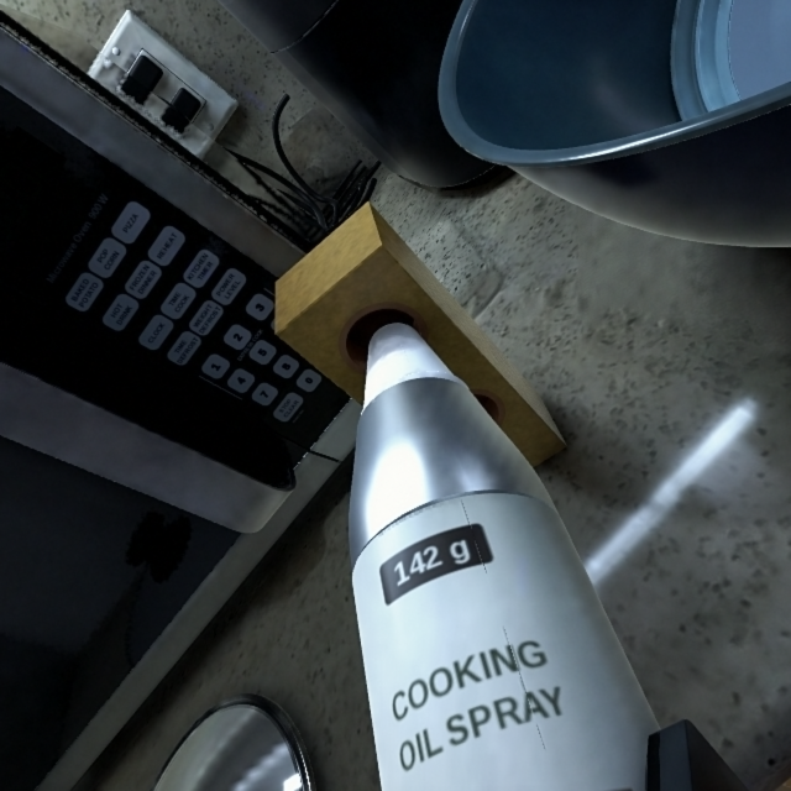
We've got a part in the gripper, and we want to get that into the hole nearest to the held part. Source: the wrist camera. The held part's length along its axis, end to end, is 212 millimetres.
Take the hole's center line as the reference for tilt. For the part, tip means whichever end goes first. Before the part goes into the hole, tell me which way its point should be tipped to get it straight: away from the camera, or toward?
Away
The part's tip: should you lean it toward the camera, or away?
away
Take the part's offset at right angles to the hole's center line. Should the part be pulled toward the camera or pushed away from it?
pushed
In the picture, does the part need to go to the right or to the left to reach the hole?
It needs to go to the left.
